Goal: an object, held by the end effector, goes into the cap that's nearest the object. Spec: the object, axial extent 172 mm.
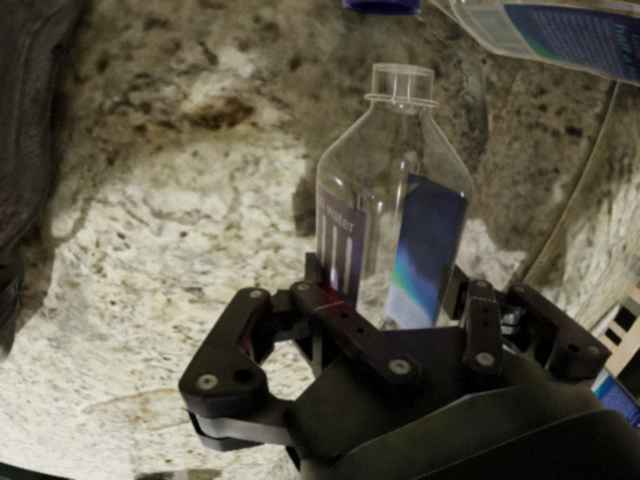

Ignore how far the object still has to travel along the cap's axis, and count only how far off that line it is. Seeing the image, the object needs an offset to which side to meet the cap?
The left
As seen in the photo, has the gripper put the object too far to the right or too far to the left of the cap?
It has put it too far to the right.
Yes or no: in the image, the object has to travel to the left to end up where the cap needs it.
Yes
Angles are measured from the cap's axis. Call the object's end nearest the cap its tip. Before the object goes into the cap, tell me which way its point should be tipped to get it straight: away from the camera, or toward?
Toward
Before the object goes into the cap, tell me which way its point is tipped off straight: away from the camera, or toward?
Away
